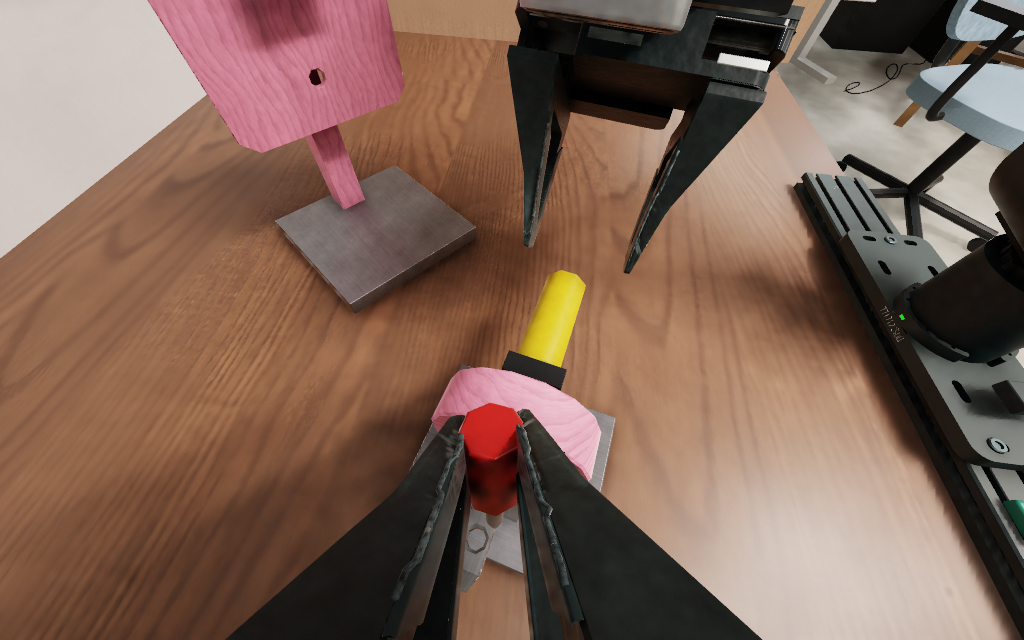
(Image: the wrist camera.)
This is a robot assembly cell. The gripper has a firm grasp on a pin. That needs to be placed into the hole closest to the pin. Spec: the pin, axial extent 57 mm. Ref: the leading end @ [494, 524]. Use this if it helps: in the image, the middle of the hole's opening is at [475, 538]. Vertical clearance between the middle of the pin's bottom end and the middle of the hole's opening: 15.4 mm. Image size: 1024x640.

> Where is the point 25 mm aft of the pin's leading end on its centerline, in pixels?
[493, 490]

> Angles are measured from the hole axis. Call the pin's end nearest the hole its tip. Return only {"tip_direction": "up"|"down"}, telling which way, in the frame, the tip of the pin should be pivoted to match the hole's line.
{"tip_direction": "up"}

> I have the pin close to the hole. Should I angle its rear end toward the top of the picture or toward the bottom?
Bottom

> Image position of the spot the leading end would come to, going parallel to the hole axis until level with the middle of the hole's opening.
[495, 528]

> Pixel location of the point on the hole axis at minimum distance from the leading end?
[473, 536]

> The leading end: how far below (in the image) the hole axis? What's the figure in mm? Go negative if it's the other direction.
-3.2

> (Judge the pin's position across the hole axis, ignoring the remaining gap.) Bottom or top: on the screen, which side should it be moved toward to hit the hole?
bottom

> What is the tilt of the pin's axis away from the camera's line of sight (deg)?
20°

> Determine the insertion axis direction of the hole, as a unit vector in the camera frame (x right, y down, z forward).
[-0.03, 0.56, 0.83]

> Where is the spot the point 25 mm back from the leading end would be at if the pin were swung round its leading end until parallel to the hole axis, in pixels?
[493, 517]
